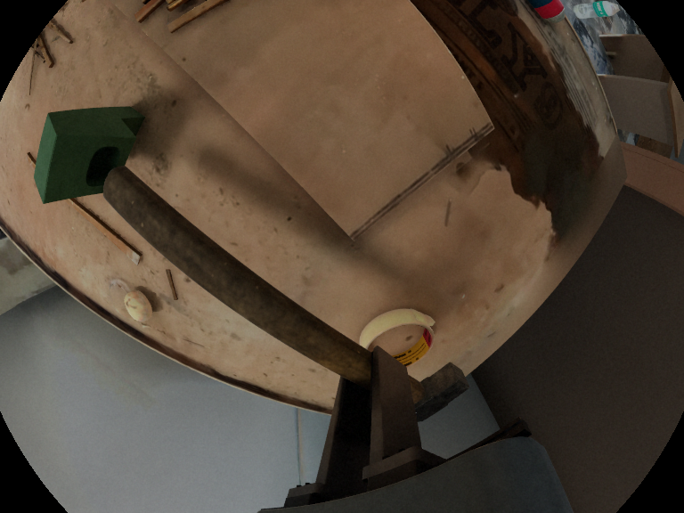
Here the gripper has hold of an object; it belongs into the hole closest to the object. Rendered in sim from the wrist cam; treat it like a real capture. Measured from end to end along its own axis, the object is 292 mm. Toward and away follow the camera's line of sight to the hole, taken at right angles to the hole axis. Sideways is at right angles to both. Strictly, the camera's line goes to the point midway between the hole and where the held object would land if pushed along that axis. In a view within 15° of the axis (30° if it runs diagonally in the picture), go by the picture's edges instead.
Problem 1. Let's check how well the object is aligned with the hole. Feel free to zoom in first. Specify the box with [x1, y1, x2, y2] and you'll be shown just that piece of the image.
[30, 80, 220, 270]
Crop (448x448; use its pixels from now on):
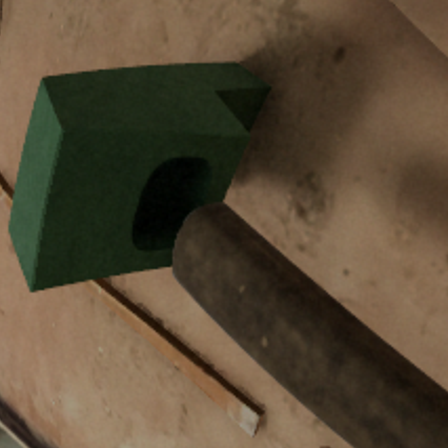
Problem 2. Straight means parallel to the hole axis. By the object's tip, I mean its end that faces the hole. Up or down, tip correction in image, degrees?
Up 8°
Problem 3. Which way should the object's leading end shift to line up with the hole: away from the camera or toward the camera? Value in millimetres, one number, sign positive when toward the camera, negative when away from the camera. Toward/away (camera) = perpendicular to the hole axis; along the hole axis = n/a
4
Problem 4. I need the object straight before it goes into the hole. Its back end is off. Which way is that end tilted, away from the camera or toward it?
Away from the camera.
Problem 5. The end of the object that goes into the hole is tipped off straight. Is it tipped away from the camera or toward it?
toward
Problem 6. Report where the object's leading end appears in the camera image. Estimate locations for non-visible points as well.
(193, 235)
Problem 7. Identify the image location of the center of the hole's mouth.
(171, 205)
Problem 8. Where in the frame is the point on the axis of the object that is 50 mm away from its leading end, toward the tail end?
(307, 341)
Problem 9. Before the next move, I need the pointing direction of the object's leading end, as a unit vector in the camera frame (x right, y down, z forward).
[-0.76, -0.60, -0.26]
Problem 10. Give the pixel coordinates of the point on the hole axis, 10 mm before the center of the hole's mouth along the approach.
(184, 224)
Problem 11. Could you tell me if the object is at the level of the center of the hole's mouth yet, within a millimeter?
no
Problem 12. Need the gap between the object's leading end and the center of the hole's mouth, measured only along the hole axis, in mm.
12 mm
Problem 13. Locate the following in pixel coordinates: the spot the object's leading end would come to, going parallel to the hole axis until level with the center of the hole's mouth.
(177, 211)
